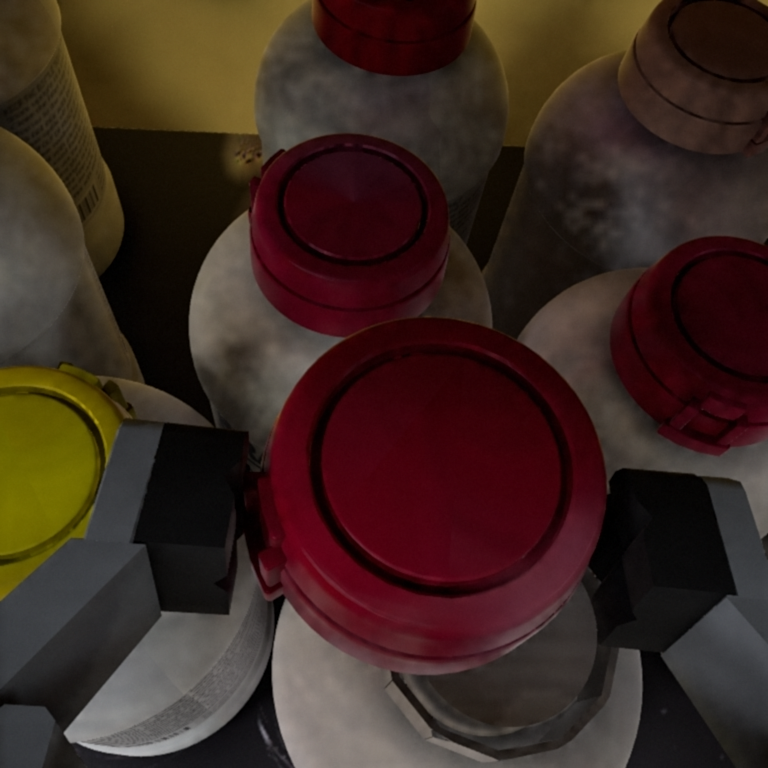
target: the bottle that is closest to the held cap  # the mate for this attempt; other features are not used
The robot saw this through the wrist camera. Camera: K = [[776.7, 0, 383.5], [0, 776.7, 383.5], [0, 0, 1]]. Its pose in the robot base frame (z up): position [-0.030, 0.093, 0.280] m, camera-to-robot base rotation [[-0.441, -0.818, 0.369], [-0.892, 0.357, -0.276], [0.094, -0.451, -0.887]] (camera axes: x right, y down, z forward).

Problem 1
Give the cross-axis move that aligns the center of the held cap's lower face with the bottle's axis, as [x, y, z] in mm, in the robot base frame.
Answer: [-17.5, -11.6, 0.0]
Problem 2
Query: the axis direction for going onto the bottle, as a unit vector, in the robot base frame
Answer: [0.00, 0.00, -1.00]
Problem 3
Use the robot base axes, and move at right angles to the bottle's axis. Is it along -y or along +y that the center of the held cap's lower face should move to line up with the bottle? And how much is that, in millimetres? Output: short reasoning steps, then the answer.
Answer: Move right ≈ 18.2 mm, along [-0.44, -0.90, 0.00]
Move toward the bottom of the picture ≈ 10.6 mm, along [-0.90, 0.44, 0.00]
y: 18.2 × -0.9 + 10.6 × 0.44 = -11.7 mm
Answer: -y, 11.7 mm
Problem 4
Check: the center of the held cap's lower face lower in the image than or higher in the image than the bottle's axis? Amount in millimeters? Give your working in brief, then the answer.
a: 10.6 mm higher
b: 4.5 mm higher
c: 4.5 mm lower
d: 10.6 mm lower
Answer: Leading end at (413, 508), bottle at (504, 623)
Gap along the axis ≈ 26.4 mm
Pushed straight on, it lands at (393, 556)
Its miss has a component of 64.6 px toward the top of the picture
Scale that way ≈ 6.11 px/mm
Offset = 64.6 / 6.11 = 10.6 mm
Answer: a
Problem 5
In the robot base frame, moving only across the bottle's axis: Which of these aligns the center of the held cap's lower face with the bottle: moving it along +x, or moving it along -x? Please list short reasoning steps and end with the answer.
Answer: Move right ≈ 18.2 mm, along [-0.44, -0.90, 0.00]
Move toward the bottom of the picture ≈ 10.6 mm, along [-0.90, 0.44, 0.00]
x: 18.2 × -0.44 + 10.6 × -0.9 = -17.5 mm
Answer: -x
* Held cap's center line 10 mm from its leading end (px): (423, 484)
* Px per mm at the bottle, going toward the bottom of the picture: 6.3
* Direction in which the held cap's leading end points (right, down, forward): [-0.10, 0.44, 0.89]
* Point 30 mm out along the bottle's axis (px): (557, 582)
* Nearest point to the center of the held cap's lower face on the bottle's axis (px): (549, 588)
